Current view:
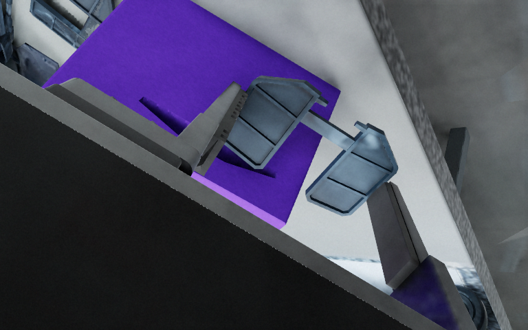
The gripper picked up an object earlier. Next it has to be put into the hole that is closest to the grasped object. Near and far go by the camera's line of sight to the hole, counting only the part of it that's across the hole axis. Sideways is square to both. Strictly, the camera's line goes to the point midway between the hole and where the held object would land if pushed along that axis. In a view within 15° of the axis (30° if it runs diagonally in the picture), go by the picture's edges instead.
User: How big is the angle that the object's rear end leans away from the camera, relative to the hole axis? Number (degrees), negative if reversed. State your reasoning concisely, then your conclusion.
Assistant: Leading end at [282, 180]
30 mm back along its center line: [323, 132]
If it were straight, that would be at [314, 147]
The difference has a component of 20.6 px away from the camera
At about 2.14 px/mm, that's 20.6 / 2.14 = 9.6 mm
Its rear end leans asin(9.6 / 30) = 19° that way, so its leading end points towards the camera
Answer: +19

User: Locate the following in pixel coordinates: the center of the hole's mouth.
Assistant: [207, 142]

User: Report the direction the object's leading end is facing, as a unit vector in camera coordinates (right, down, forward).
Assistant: [-0.48, 0.62, 0.62]

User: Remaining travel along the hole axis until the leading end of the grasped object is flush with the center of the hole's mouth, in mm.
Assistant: 7.2 mm

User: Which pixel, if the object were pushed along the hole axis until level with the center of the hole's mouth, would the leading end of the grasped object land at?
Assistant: [276, 187]

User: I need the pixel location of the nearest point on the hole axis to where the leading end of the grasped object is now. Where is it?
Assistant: [211, 133]
